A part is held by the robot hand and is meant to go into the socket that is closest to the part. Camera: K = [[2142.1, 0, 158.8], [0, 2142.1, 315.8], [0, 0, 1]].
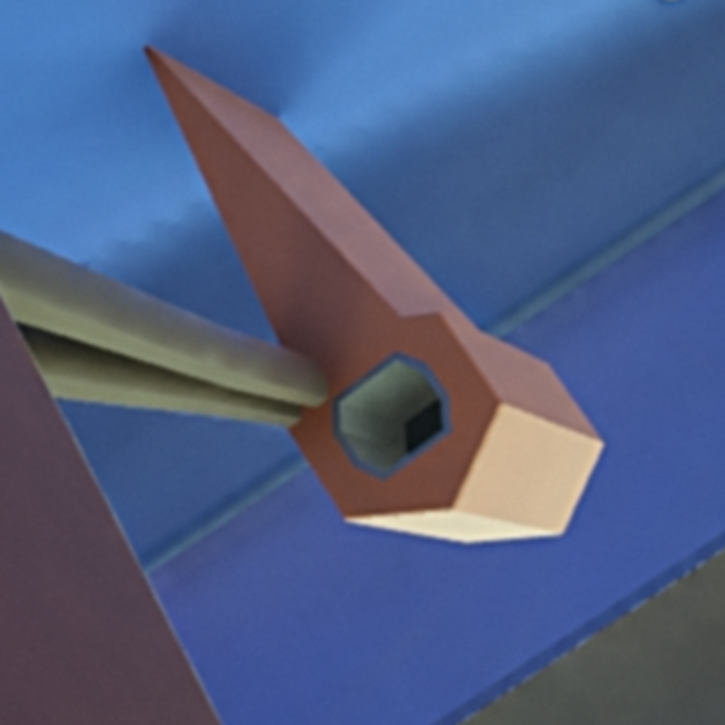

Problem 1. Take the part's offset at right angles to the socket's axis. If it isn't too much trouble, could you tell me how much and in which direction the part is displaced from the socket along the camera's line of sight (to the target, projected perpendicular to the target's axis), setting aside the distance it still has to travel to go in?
8.2 mm away from the camera
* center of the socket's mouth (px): (390, 415)
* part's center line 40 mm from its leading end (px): (75, 336)
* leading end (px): (293, 389)
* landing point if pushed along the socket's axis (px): (300, 392)
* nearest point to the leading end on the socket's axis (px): (384, 413)
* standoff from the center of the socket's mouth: 1.6 mm

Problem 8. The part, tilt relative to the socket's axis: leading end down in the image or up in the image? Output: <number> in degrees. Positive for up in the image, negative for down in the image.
1

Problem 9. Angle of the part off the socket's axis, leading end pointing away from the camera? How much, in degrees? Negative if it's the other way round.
1

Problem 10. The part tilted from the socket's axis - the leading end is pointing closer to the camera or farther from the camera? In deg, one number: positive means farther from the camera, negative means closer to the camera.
1
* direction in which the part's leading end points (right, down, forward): [0.42, 0.12, 0.90]
